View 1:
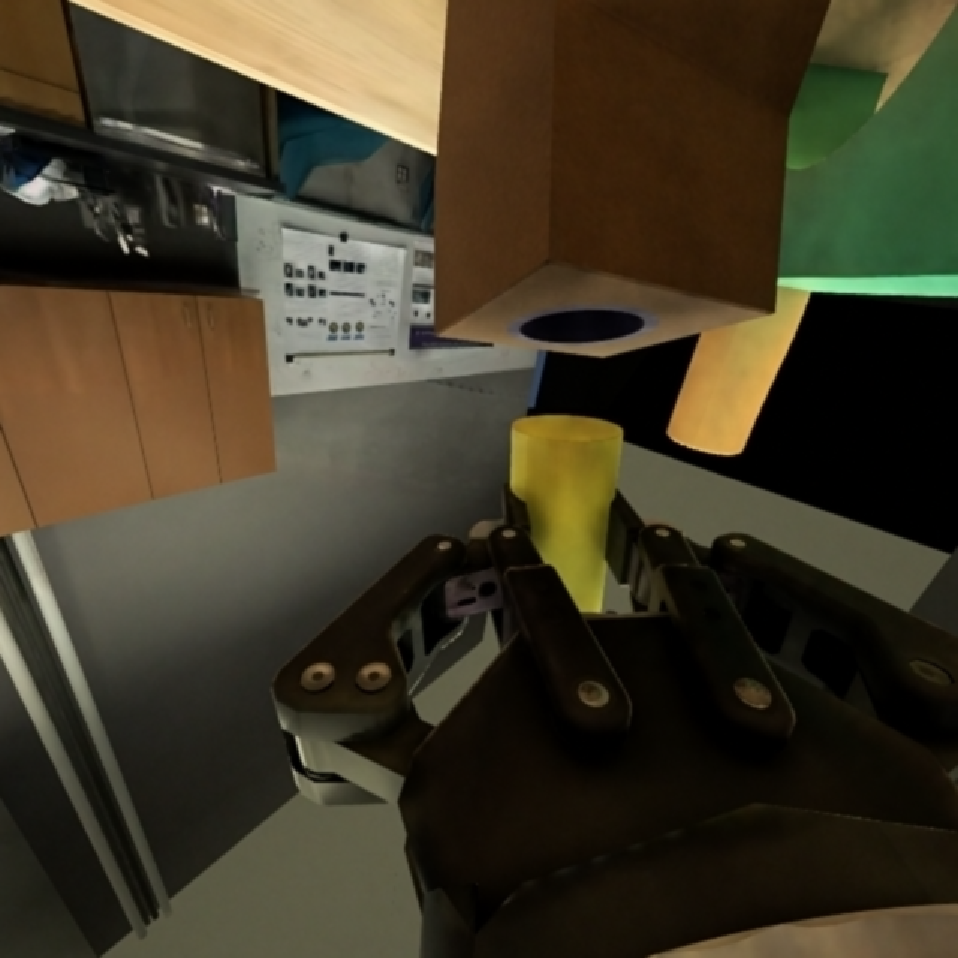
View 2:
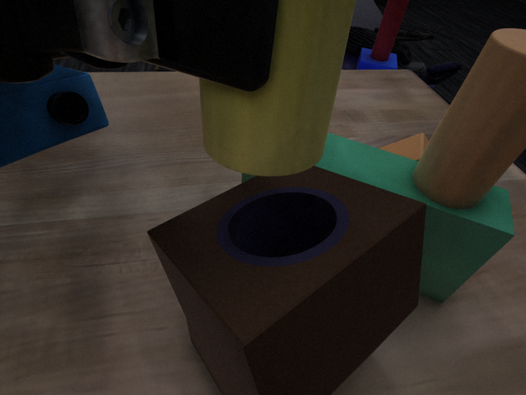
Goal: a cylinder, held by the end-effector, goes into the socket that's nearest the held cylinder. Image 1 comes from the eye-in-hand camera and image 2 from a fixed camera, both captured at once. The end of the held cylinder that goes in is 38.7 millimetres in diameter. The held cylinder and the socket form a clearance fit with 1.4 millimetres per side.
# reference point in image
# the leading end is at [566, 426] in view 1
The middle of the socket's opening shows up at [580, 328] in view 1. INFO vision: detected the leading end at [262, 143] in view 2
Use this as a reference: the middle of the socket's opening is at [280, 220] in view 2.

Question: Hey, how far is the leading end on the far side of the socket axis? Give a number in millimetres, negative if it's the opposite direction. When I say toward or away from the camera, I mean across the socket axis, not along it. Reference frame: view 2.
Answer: -3.6
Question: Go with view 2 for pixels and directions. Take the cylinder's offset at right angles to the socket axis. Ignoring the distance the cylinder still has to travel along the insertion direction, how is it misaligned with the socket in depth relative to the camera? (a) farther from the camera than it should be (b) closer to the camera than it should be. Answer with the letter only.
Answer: b
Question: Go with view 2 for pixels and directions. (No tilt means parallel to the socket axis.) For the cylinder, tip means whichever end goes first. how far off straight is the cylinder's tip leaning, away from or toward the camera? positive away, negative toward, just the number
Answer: +8°
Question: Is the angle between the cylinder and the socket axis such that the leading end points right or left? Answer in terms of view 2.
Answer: left
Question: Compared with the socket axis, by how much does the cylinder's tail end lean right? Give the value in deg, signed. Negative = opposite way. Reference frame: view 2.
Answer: 13
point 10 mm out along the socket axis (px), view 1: [579, 359]
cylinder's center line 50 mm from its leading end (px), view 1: [556, 551]
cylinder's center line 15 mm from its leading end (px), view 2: [266, 97]
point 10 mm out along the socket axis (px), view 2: [276, 197]
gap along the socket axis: 32.7 mm
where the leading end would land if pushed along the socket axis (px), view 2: [279, 226]
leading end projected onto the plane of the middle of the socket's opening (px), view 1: [569, 329]
